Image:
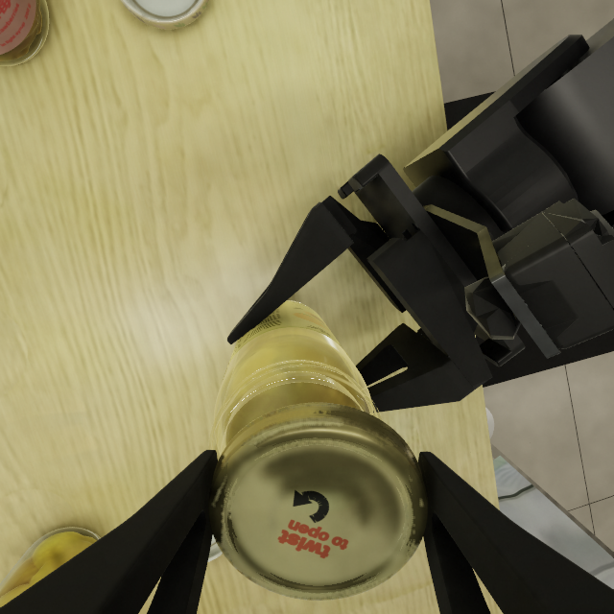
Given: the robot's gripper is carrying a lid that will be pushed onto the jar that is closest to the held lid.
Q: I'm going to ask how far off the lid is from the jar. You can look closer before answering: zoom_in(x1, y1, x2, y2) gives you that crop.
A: zoom_in(170, 284, 500, 614)
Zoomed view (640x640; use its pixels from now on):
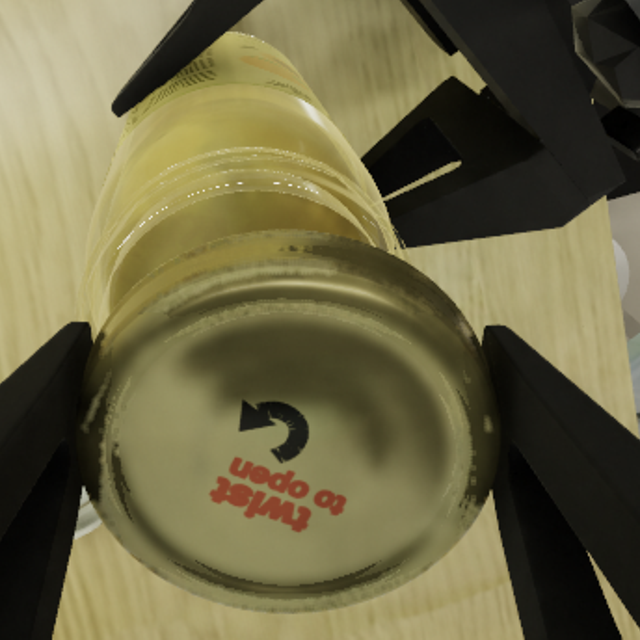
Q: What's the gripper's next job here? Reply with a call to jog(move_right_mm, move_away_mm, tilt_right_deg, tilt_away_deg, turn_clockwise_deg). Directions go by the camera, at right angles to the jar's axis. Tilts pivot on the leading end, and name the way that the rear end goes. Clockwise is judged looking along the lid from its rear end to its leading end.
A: jog(-3.1, -6.8, 7, -6, 0)
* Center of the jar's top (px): (252, 341)
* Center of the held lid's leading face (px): (286, 409)
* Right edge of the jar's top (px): (422, 309)
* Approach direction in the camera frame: [-0.09, -0.15, 0.98]
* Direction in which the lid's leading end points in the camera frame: [0.01, -0.26, 0.96]
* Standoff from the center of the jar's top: 7.0 mm
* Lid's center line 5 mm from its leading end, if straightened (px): (290, 433)
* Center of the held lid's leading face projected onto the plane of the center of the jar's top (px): (280, 379)
